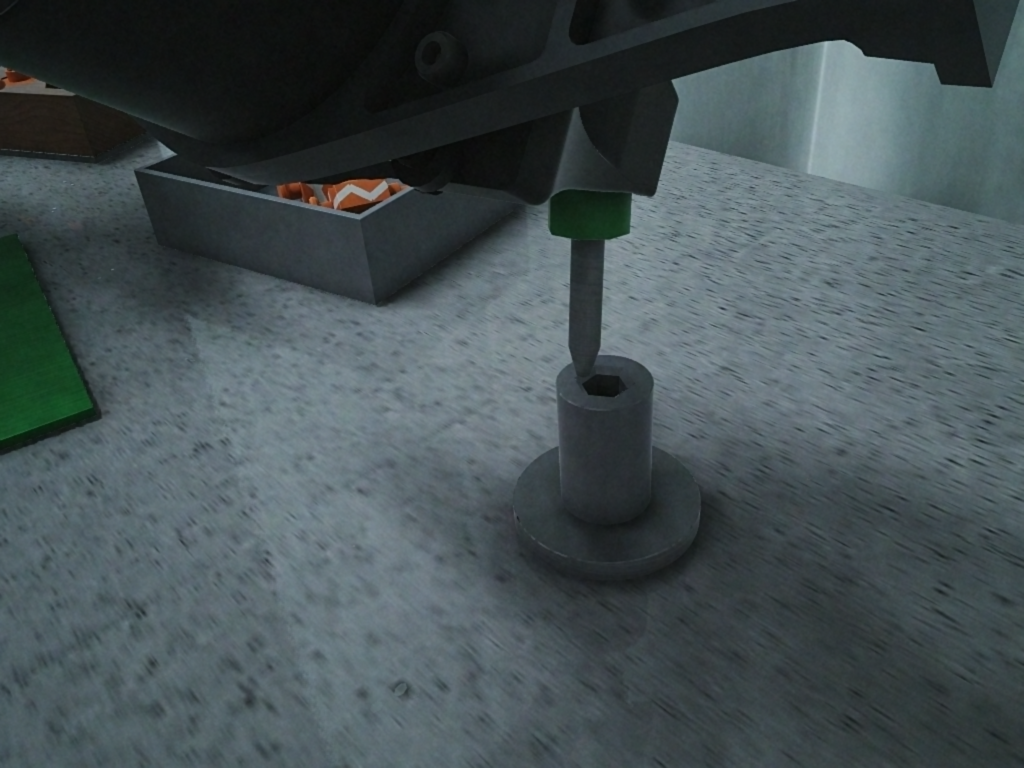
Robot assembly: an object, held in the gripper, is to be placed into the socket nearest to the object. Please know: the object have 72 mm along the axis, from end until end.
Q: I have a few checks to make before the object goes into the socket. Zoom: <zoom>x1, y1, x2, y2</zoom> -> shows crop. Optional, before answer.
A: <zoom>470, 240, 670, 440</zoom>
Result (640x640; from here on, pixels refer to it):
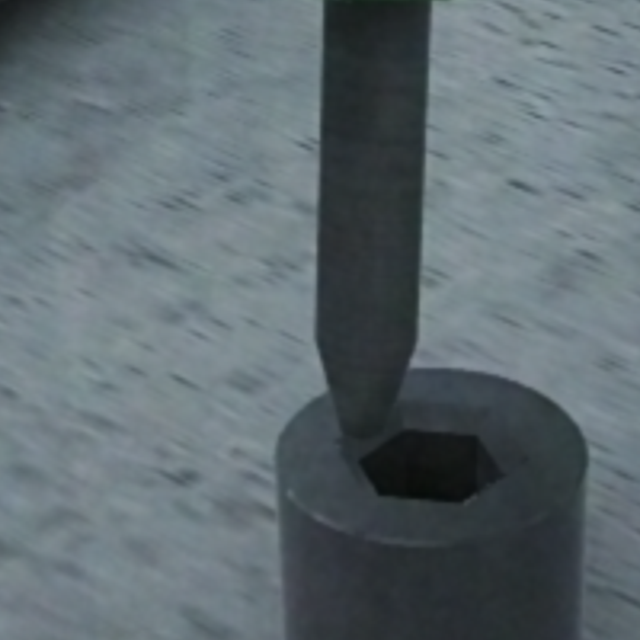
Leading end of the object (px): (362, 433)
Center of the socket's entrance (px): (430, 450)
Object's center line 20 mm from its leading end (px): (372, 152)
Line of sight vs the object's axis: 68°
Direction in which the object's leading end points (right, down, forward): [0.00, 0.92, 0.39]
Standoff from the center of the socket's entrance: 3.5 mm
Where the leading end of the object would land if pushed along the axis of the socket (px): (363, 475)
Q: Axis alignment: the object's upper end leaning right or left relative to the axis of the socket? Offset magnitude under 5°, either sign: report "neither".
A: neither
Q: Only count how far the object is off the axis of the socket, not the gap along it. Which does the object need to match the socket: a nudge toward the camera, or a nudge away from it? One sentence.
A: It needs a nudge away from the camera.
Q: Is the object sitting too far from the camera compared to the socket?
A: No
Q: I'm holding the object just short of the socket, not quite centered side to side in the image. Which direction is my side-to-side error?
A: Leftward.
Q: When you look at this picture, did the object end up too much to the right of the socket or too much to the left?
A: left
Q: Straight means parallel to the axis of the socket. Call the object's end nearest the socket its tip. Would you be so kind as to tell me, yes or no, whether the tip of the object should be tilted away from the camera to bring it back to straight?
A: Yes
